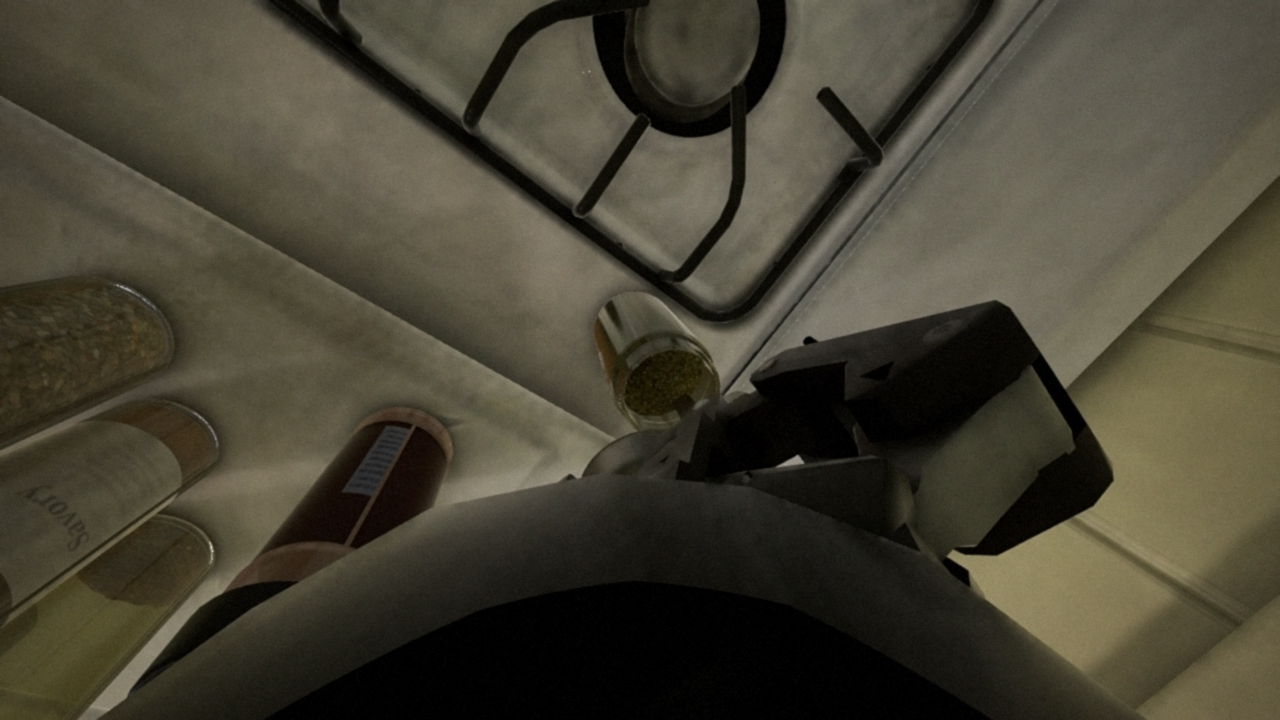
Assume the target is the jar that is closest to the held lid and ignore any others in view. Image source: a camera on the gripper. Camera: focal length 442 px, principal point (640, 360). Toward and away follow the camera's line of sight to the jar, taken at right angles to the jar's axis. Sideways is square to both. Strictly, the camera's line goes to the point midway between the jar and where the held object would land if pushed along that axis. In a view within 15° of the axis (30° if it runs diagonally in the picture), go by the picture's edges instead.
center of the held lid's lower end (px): (648, 488)
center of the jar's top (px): (670, 394)
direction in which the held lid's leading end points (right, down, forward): [-0.18, -0.37, 0.91]
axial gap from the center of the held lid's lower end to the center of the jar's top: 35 mm
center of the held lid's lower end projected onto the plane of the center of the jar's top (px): (631, 433)
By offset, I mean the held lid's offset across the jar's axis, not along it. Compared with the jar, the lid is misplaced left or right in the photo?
Left
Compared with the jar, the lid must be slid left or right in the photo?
Right
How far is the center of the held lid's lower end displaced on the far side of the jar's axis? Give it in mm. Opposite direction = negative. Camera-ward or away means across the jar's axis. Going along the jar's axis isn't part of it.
9
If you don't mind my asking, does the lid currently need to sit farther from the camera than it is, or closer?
closer
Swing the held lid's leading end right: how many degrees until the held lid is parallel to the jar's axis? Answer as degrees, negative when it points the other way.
0.0
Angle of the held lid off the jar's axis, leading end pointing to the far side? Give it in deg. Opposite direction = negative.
-0.7
